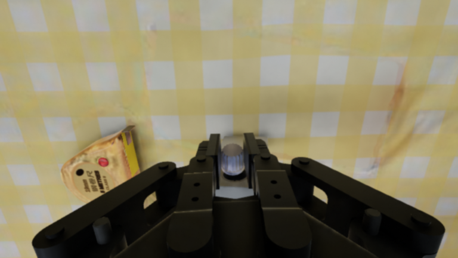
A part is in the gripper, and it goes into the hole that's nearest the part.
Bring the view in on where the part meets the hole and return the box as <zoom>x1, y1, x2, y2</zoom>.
<zoom>190, 100, 290, 200</zoom>
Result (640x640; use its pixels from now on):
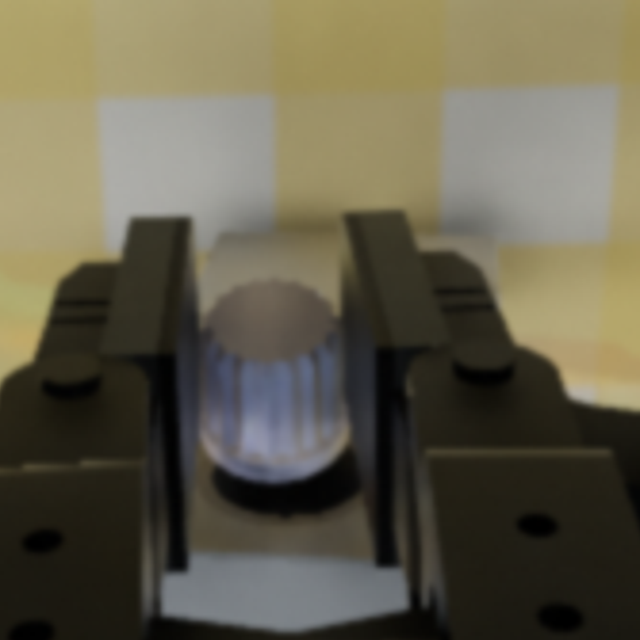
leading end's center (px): (274, 425)
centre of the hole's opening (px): (289, 473)
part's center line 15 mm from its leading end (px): (271, 328)
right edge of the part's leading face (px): (349, 422)
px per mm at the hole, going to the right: 8.7
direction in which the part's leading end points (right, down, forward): [0.03, 0.80, 0.60]
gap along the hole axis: 6 mm
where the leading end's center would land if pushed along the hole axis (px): (276, 474)
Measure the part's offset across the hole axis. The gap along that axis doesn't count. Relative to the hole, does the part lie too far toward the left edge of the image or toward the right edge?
It lies too far toward the left edge.
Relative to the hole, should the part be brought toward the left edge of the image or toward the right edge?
It should be brought toward the right edge.
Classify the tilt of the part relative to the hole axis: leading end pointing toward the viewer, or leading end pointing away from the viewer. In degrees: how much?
away, 17.3 degrees
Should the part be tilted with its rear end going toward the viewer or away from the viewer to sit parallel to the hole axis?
away
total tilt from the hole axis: 17.3 degrees
